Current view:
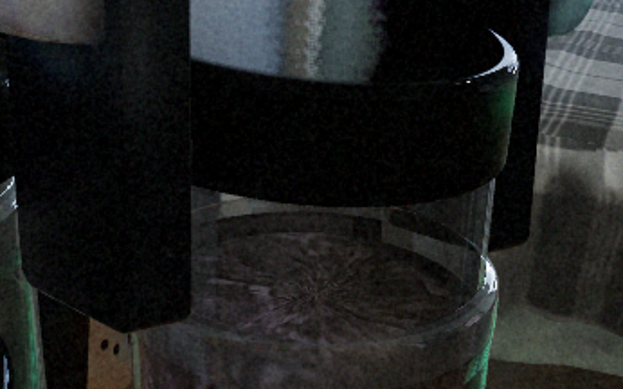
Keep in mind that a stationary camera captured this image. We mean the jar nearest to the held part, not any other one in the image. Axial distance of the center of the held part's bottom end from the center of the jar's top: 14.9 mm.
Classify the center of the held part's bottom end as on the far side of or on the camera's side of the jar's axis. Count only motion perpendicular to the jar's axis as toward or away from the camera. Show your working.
Lower end at (308, 132), jar at (317, 257)
Gap along the axis ≈ 14.9 mm
Pushed straight on, it lands at (305, 252)
Its miss has a component of 4.7 px away from the camera
Scale that way ≈ 3.46 px/mm
Offset = 4.7 / 3.46 = 1.4 mm
Answer: Far side

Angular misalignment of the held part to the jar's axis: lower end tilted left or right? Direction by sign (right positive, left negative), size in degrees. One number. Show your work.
Lower end at (308, 132)
10 mm back along its center line: (314, 44)
If it were straight, that would be at (311, 43)
The difference has a component of 3.3 px right
At about 9.32 px/mm, that's 3.3 / 9.32 = 0.4 mm
Its rear end leans asin(0.4 / 10) = 2° that way, so its lower end points left
Answer: -2

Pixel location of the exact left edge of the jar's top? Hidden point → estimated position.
(125, 249)

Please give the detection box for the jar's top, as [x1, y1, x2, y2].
[125, 190, 498, 345]

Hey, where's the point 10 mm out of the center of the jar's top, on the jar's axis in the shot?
(320, 177)

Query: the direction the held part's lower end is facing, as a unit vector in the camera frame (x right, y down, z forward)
[-0.15, 0.87, 0.47]

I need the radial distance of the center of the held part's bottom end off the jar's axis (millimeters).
2.0 mm
